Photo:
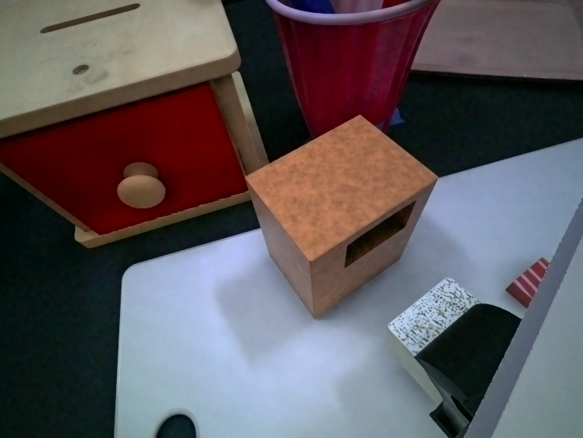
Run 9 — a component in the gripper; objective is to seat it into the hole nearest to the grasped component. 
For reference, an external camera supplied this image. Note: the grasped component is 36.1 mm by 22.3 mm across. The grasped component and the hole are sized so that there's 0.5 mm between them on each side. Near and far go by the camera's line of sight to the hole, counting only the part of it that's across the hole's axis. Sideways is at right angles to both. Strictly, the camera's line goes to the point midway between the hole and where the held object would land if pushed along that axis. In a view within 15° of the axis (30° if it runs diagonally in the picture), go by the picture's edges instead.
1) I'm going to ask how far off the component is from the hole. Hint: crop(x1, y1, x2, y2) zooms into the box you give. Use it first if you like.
crop(270, 150, 520, 400)
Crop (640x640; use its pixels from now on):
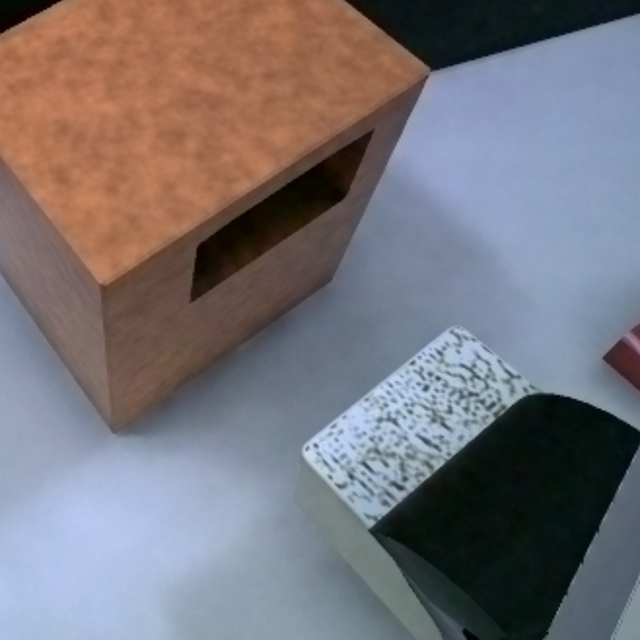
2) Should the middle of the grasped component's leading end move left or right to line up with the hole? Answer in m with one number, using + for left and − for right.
-0.0109
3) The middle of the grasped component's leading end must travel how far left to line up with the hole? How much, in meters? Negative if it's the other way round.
-0.0109
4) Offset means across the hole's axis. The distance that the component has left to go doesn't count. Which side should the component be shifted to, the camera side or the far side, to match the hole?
The camera side, 16.6 mm.
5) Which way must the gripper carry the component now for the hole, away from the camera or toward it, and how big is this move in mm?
Toward the camera, 16.6 mm.
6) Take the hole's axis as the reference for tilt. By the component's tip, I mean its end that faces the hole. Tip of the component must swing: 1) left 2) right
2
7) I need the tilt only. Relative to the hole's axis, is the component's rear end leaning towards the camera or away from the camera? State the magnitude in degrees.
7.6° towards
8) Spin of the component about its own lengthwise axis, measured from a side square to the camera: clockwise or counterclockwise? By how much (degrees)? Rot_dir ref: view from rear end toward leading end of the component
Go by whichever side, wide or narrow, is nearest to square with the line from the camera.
23.4° clockwise
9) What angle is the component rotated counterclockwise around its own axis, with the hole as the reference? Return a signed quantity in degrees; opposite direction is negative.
-0.6
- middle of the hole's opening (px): (279, 218)
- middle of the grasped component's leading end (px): (370, 410)
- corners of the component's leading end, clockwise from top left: (296, 448), (456, 320), (431, 378), (288, 496)
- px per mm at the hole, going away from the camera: 1.8
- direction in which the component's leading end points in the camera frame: [-0.55, -0.58, 0.61]
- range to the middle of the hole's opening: 14.3 cm
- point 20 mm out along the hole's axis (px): (365, 307)
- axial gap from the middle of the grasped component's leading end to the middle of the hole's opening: 0.0306 m
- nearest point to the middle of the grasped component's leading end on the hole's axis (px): (417, 360)
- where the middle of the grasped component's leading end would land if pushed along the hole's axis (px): (250, 278)
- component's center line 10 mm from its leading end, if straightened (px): (415, 460)
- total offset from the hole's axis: 0.0199 m
